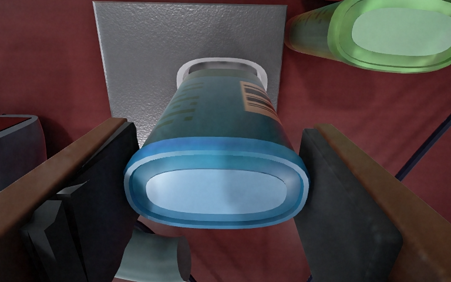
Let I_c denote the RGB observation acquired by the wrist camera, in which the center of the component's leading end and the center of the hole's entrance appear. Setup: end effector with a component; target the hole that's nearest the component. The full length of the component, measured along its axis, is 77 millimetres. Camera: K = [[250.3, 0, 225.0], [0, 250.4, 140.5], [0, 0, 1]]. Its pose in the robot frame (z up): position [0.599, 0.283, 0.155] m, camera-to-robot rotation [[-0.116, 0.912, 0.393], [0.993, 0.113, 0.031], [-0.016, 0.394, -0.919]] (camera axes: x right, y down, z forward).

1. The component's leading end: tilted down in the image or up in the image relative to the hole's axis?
Up

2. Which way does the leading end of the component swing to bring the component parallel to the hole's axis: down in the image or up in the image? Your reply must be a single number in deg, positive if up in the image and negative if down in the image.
-4

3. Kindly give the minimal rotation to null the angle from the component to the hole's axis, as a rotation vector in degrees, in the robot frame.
[1, -4, 0]

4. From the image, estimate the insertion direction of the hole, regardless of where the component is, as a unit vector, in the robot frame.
[0.00, 0.00, -1.00]

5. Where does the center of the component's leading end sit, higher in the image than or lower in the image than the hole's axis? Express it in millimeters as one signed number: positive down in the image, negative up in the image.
1.8

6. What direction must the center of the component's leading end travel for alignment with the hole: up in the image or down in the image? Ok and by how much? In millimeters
1.8 mm up
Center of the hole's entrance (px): (221, 83)
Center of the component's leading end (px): (222, 90)
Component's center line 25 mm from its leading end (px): (221, 108)
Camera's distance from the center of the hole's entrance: 13.2 cm
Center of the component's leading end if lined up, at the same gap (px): (221, 87)
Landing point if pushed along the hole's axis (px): (222, 87)
